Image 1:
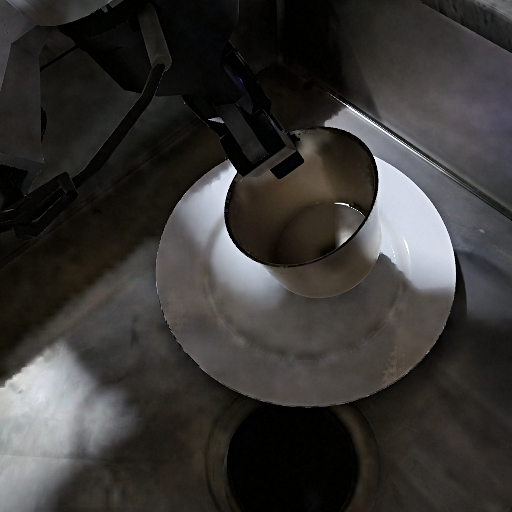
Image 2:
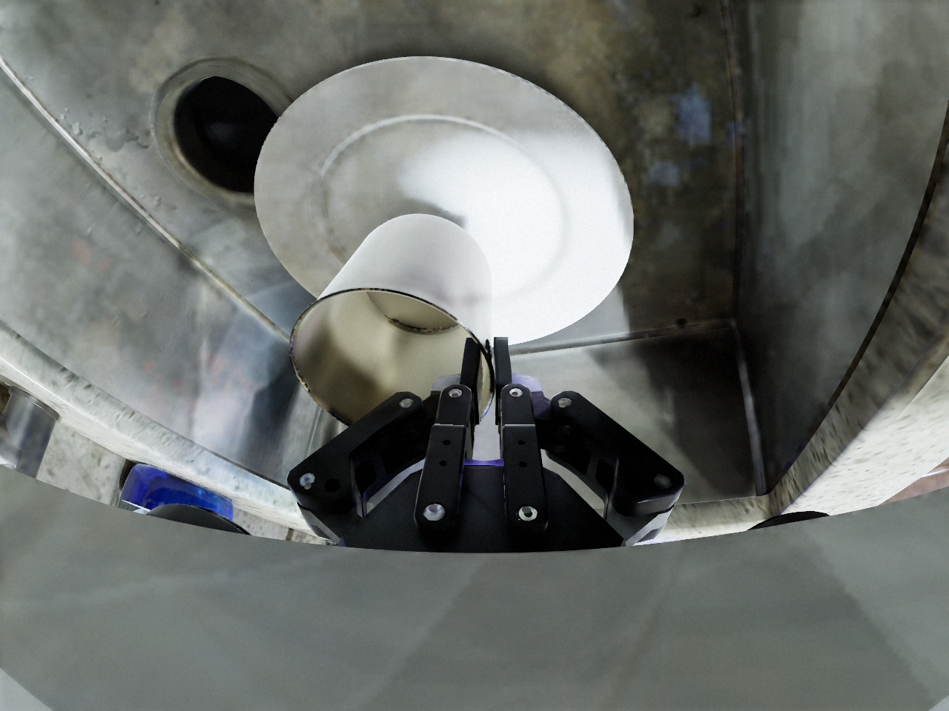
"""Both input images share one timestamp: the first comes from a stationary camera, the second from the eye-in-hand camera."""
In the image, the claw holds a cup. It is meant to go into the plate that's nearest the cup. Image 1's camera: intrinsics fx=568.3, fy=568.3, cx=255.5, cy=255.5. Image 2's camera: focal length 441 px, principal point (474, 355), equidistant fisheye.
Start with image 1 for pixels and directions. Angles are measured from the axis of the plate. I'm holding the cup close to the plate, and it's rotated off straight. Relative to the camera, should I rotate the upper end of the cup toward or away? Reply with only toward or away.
away
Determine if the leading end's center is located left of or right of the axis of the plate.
Right
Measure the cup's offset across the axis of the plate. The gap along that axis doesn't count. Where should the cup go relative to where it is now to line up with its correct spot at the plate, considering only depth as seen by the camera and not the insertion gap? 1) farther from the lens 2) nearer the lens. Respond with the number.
2
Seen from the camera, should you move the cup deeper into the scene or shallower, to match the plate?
Shallower
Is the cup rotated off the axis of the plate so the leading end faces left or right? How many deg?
Right, 16°
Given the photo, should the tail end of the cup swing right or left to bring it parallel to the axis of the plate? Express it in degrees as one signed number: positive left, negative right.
-16
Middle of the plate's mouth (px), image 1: (306, 258)
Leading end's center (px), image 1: (325, 248)
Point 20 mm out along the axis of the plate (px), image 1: (307, 245)
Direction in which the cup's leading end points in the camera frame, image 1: [0.33, 0.42, 0.84]
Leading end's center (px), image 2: (424, 275)
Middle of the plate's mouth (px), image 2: (431, 244)
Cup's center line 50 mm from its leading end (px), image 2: (410, 330)
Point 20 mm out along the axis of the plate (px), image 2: (425, 270)
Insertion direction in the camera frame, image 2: [0.11, -0.85, 0.52]
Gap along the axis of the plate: 13 mm
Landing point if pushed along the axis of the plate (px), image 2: (428, 260)
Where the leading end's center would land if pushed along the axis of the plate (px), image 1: (324, 256)
